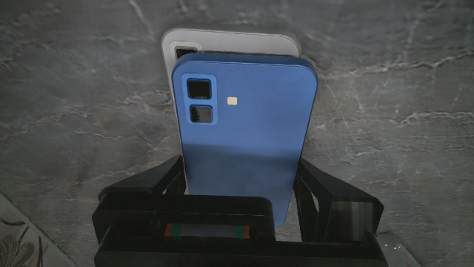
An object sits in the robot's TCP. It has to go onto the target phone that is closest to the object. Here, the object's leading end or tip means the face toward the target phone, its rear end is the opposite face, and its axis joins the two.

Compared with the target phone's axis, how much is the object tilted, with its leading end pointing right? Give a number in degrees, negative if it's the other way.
-3
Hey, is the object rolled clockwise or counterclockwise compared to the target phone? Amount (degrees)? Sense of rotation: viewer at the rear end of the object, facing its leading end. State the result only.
1° clockwise
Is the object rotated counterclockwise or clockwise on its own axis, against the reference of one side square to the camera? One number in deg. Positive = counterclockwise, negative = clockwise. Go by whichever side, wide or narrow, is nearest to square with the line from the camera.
1
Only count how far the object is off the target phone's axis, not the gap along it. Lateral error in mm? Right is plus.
8.8 mm
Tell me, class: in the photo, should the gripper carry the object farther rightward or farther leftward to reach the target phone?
It should carry it farther leftward.
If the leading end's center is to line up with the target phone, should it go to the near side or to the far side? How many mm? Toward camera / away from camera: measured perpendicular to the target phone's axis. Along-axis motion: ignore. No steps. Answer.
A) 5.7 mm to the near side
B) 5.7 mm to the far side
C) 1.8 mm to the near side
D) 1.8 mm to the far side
A
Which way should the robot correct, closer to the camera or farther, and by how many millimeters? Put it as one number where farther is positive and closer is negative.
-5.7 mm
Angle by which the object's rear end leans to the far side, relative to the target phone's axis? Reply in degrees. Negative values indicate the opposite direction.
-4
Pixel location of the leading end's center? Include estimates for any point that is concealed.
(241, 156)
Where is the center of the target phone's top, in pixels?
(231, 134)
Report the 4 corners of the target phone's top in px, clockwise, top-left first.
(155, 26), (305, 35), (276, 199), (189, 190)
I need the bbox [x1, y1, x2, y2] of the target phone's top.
[155, 26, 305, 199]
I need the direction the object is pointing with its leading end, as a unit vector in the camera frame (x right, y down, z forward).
[0.05, -0.70, 0.71]
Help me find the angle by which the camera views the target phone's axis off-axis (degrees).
49
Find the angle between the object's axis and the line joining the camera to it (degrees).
49
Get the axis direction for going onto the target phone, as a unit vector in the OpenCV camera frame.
[0.12, -0.74, 0.67]
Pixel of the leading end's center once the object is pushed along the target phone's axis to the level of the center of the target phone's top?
(243, 142)
